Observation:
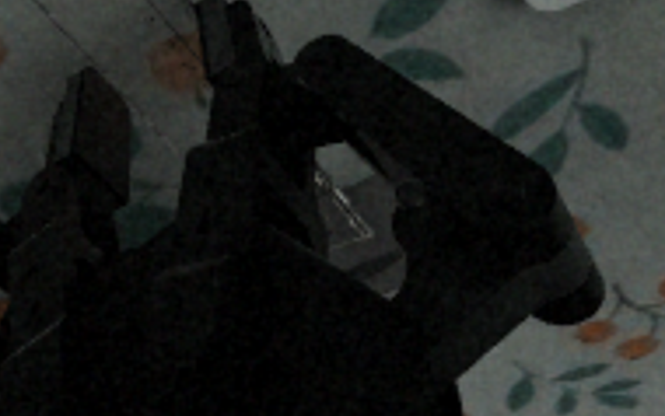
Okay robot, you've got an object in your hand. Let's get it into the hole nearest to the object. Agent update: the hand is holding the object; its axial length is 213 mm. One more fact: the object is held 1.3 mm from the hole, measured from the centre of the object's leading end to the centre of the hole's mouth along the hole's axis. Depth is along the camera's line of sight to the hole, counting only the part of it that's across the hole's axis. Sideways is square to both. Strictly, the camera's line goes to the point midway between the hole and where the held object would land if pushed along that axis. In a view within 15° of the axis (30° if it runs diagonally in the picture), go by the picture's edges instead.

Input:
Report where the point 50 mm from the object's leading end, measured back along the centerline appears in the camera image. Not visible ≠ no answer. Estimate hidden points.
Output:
(257, 170)
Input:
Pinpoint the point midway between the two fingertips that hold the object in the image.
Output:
(161, 68)
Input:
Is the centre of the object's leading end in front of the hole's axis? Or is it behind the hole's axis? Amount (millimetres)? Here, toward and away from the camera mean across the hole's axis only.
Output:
Behind, 13.4 mm
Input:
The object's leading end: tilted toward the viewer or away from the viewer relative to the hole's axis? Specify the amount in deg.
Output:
Away, 0.8°
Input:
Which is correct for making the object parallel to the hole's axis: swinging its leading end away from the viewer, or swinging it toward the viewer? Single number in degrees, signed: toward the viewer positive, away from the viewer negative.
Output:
0.8
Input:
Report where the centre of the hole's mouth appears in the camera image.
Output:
(349, 277)
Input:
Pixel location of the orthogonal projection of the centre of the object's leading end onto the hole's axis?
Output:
(347, 275)
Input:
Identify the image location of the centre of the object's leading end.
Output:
(327, 250)
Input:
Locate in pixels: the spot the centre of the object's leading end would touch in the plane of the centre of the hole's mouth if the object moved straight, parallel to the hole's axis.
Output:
(328, 252)
